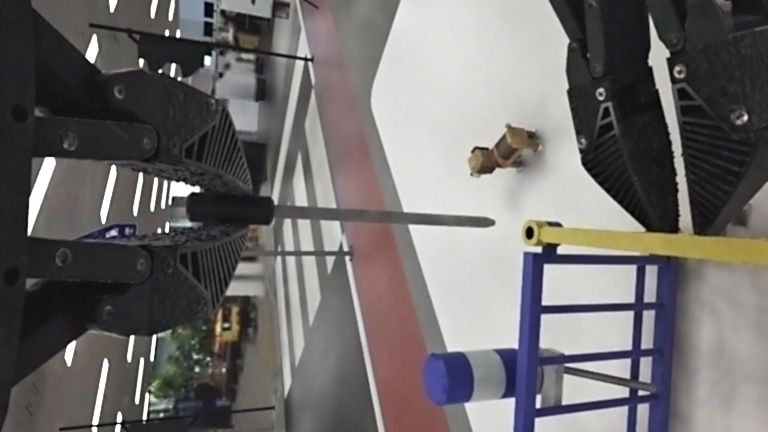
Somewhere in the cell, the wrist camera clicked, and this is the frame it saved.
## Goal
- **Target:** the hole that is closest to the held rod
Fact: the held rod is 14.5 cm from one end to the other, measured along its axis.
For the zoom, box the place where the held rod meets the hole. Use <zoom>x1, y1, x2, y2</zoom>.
<zoom>420, 170, 540, 290</zoom>
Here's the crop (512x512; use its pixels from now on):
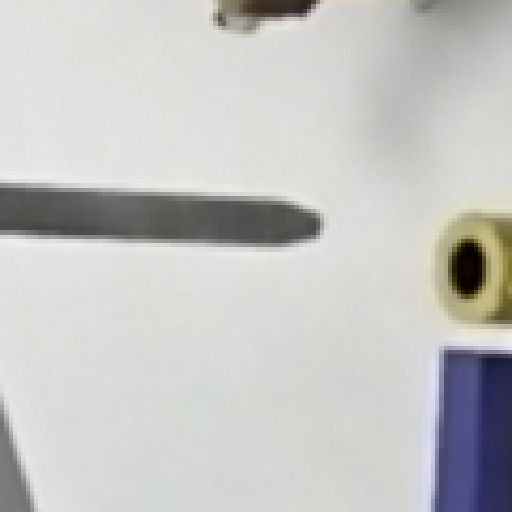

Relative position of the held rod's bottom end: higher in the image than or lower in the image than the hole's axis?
Higher

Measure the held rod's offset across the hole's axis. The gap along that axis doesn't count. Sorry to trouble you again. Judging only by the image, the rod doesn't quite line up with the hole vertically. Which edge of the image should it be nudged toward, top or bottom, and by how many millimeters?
Bottom, 4.5 mm

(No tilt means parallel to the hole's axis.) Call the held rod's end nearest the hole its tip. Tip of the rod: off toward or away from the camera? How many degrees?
Toward, 3°

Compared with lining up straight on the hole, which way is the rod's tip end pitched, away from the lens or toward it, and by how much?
Toward the lens, 3°
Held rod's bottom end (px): x=315, y=225
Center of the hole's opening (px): x=467, y=268
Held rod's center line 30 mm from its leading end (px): x=86, y=213
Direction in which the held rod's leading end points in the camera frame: [0.95, 0.05, 0.31]
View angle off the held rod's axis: 59 deg
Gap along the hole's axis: 22.5 mm
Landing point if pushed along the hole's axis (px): x=470, y=232
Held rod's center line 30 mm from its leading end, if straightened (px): x=92, y=215
